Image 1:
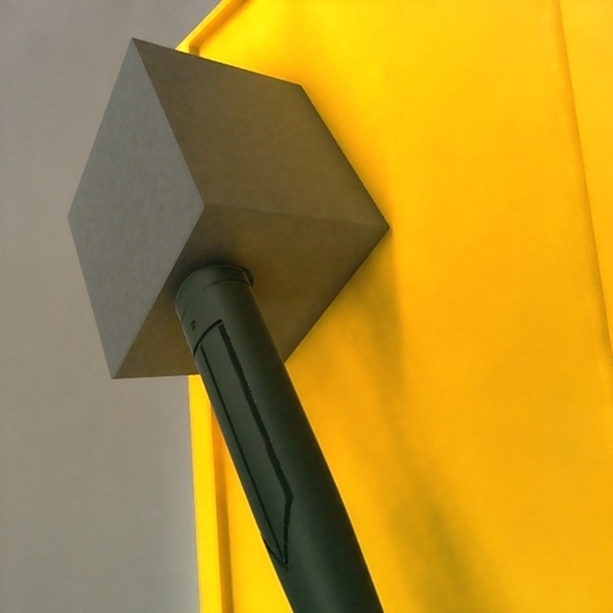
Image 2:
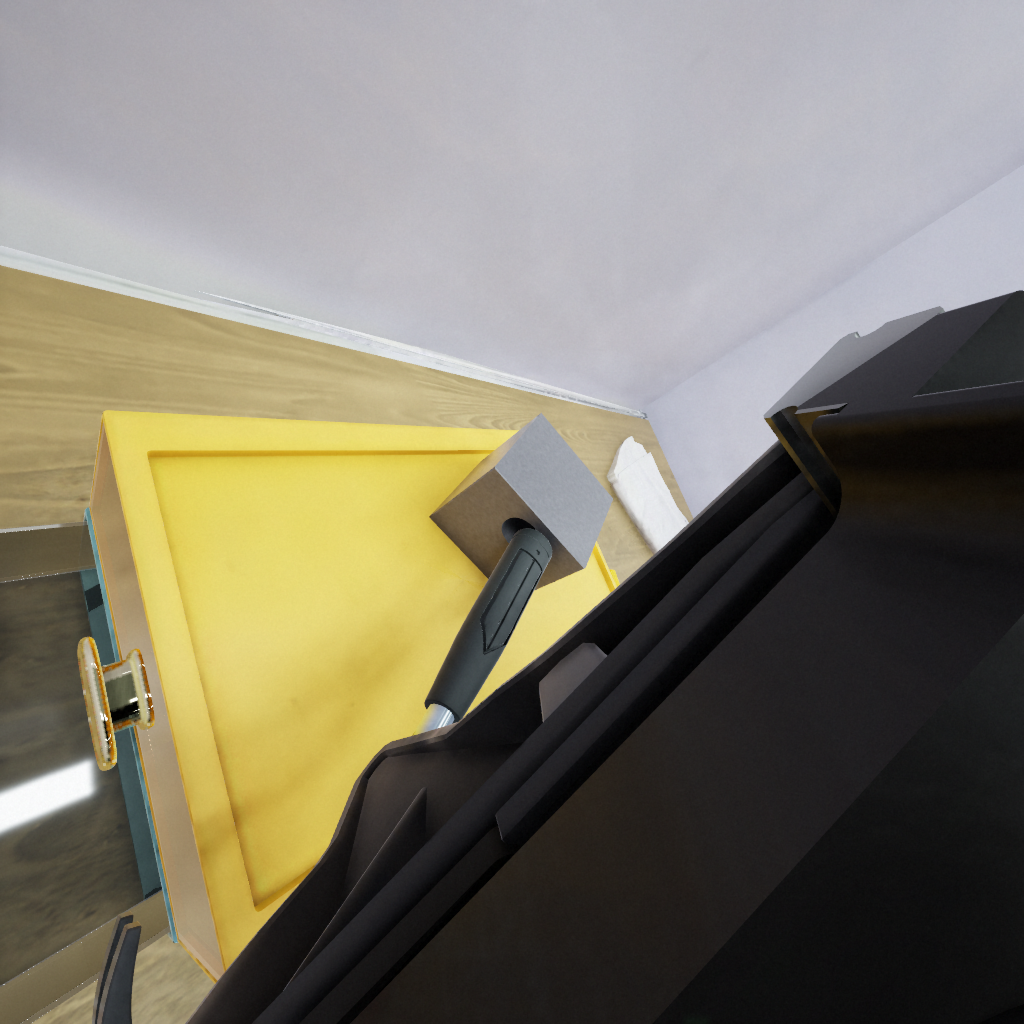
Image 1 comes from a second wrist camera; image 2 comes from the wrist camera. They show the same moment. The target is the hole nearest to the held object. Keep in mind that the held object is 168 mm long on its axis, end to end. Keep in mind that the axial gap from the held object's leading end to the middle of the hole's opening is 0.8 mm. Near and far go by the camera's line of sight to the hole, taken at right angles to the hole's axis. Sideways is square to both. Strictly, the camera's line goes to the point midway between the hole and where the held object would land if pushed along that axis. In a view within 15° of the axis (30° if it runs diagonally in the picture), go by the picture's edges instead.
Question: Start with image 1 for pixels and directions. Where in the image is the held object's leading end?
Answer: (208, 286)
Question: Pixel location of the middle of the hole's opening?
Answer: (214, 297)
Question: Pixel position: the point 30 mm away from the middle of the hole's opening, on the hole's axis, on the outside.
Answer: (260, 409)
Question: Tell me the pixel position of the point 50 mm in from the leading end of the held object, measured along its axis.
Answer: (291, 496)
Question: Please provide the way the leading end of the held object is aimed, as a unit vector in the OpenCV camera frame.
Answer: [-0.38, -0.77, 0.52]
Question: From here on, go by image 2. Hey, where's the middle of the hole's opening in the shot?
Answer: (522, 537)
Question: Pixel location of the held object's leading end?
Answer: (534, 542)
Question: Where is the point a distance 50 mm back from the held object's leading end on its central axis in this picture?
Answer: (486, 629)
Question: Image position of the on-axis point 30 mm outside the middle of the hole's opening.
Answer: (494, 583)
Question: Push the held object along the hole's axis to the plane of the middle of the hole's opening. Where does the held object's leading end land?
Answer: (535, 541)
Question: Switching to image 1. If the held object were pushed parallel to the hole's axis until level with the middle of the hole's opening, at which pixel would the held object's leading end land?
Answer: (207, 283)
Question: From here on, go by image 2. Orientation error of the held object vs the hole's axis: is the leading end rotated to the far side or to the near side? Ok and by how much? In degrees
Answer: 0°
